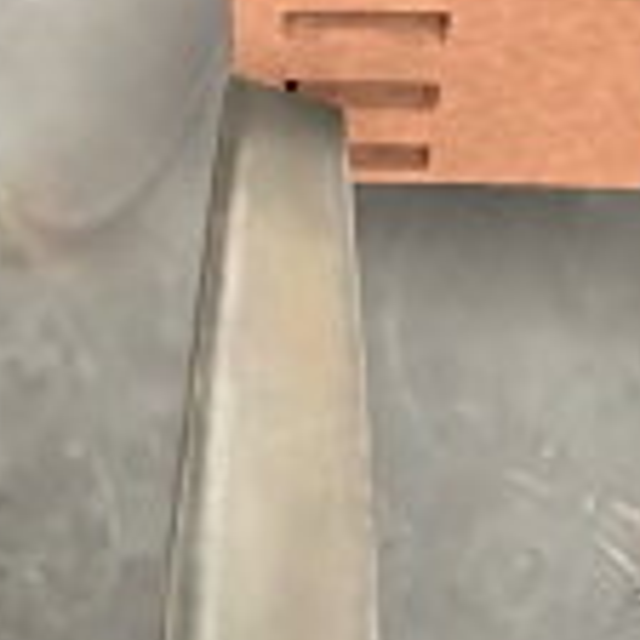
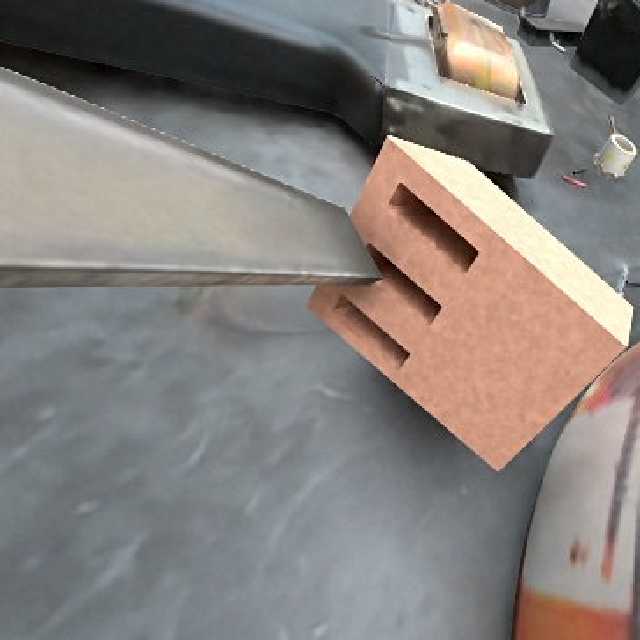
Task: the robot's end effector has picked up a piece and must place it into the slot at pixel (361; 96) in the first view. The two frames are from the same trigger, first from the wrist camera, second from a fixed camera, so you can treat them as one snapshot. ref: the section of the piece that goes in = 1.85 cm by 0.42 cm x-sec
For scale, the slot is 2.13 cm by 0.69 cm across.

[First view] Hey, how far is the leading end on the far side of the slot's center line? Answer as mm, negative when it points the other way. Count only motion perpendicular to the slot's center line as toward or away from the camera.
-2.4
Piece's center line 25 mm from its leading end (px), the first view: [281, 228]

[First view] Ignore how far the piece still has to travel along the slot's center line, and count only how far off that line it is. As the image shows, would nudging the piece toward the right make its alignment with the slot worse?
No

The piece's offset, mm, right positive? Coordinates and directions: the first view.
-10.7 mm
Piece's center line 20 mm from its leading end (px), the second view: [269, 229]
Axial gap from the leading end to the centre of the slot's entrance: 2.5 mm
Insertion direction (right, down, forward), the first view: [0.05, -0.92, 0.39]
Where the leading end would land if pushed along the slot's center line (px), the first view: [284, 86]
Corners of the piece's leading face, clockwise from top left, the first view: [230, 73], [346, 109], [335, 128], [221, 93]
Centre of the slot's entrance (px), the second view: [398, 286]
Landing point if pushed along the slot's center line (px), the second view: [365, 246]

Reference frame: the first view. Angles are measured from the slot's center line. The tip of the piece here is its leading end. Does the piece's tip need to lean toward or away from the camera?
It needs to lean toward the camera.

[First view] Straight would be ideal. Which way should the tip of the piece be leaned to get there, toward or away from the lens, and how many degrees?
Toward the lens, 15°
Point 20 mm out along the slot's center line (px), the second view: [317, 308]
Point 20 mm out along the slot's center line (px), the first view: [364, 220]
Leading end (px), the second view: [356, 247]

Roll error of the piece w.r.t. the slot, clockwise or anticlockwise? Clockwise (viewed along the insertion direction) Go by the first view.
Clockwise
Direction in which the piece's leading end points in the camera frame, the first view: [0.06, -0.78, 0.62]

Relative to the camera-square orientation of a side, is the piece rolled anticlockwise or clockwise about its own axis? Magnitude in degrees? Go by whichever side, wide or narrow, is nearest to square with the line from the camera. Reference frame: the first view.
Clockwise, 20 degrees
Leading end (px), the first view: [284, 101]

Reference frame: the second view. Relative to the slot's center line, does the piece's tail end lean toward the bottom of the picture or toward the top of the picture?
Up

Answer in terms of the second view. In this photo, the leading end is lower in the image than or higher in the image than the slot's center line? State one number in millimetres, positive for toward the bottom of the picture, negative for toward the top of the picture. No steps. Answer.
-9.5

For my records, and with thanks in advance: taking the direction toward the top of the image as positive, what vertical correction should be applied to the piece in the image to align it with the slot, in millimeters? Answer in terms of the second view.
-9.5 mm
